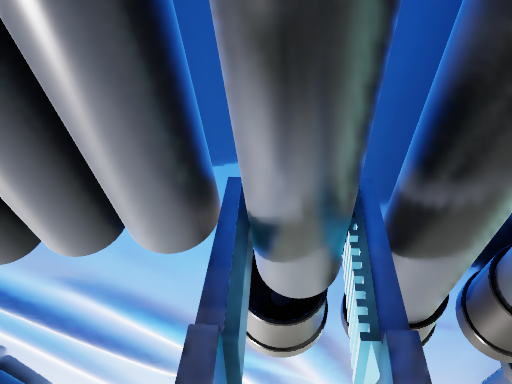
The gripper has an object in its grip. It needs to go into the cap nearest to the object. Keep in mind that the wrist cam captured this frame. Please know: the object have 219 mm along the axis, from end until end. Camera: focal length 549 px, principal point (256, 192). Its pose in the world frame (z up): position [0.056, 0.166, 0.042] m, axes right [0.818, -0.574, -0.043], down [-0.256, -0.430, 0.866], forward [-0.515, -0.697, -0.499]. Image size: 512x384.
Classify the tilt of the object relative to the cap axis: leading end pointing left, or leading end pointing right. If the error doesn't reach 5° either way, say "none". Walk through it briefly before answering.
Leading end at (298, 257)
50 mm back along its center line: (300, 177)
If it were straight, that would be at (307, 162)
The difference has a component of 6.0 px left
At about 4.66 px/mm, that's 6.0 / 4.66 = 1.3 mm
Its rear end leans asin(1.3 / 50) = 1° that way, so its leading end points right
Answer: none

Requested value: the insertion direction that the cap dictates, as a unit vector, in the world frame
[-0.55, -0.83, 0.02]

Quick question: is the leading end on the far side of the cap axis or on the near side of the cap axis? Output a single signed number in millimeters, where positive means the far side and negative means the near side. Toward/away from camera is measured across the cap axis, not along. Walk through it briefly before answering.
Leading end at (298, 257), cap at (282, 280)
Gap along the axis ≈ 14.4 mm
Pushed straight in, it lands at (296, 276)
Its miss has a component of 5.7 px to the far side
Scale that way ≈ 2.96 px/mm
Offset = 5.7 / 2.96 = 1.9 mm
Answer: 1.9

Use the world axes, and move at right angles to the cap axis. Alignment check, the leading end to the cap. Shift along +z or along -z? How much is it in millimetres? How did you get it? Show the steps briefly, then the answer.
Move right ≈ -4.5 mm, along [0.83, -0.55, 0.05]
Move to the far side ≈ -1.9 mm, along [0.03, -0.04, -1.00]
z: -4.5 × 0.05 + -1.9 × -1.0 = 1.7 mm
Answer: 1.7 mm +z

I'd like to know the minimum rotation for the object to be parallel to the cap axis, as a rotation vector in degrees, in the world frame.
[-4, 2, -2]

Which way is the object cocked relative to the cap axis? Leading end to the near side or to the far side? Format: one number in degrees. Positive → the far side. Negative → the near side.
4
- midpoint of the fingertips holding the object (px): (299, 204)
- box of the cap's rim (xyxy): [242, 244, 322, 319]
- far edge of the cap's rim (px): (284, 244)
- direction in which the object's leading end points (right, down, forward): [0.06, 0.45, 0.89]
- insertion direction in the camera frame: [0.03, 0.51, 0.86]
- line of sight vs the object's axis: 20°
